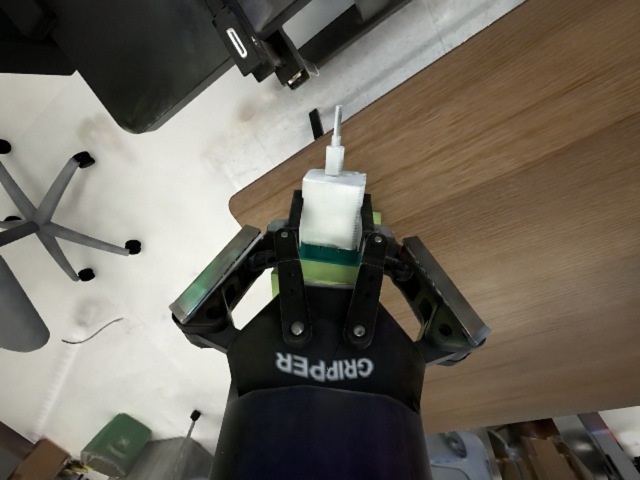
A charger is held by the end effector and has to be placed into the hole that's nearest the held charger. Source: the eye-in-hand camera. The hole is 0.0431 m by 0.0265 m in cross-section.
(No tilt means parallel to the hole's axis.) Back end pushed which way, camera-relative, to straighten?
Away from the camera.
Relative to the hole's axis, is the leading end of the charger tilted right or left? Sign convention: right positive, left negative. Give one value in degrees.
-1
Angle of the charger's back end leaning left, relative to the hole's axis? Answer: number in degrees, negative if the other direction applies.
-1
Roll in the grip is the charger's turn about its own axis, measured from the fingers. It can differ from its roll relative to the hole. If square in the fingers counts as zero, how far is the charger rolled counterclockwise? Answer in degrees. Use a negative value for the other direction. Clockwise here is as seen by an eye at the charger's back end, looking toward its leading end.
-7
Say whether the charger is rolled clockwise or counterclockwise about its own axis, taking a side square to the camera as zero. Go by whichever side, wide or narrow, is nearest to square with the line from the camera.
Clockwise
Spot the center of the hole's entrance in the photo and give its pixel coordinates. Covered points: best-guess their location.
[329, 251]
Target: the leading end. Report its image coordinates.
[329, 248]
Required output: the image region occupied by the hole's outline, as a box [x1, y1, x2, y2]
[296, 240, 359, 264]
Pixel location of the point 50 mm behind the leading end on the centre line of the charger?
[334, 186]
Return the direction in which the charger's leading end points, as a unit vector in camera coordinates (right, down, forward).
[-0.04, 0.83, 0.56]
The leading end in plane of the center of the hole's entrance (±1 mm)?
Yes
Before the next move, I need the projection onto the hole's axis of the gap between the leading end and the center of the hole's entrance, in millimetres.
1 mm
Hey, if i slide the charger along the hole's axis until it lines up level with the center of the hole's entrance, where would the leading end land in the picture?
[329, 249]
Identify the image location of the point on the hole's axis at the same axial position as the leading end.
[329, 250]
